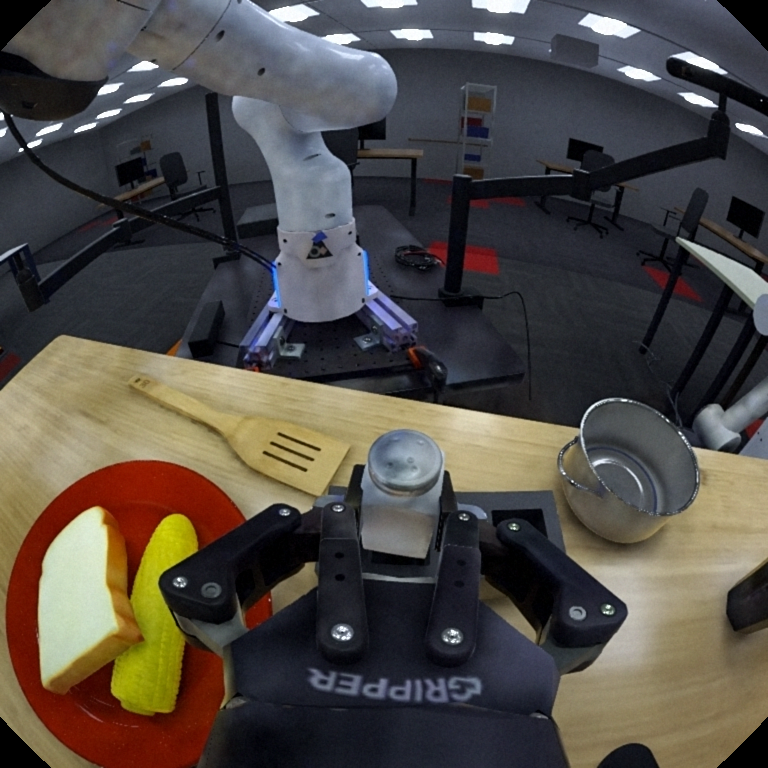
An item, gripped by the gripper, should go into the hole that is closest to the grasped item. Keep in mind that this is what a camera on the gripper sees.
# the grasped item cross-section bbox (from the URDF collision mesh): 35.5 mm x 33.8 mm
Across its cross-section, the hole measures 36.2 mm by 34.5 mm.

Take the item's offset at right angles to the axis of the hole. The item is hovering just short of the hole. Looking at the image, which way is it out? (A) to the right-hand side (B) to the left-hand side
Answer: B
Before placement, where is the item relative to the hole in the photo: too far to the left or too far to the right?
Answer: It's too far to the left.
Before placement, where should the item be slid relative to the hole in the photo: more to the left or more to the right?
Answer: It should be slid more to the right.
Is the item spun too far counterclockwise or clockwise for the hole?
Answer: Clockwise
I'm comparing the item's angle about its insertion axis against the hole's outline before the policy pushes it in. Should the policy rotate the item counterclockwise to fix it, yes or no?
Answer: Yes.
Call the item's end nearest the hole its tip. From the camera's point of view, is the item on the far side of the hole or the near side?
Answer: The far side
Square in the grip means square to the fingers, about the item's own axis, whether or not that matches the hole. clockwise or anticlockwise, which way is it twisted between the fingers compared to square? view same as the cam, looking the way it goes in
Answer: clockwise
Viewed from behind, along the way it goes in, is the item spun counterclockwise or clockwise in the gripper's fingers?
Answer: clockwise
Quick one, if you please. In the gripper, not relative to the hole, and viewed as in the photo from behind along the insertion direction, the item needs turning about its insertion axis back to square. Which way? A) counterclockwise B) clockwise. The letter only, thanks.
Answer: A
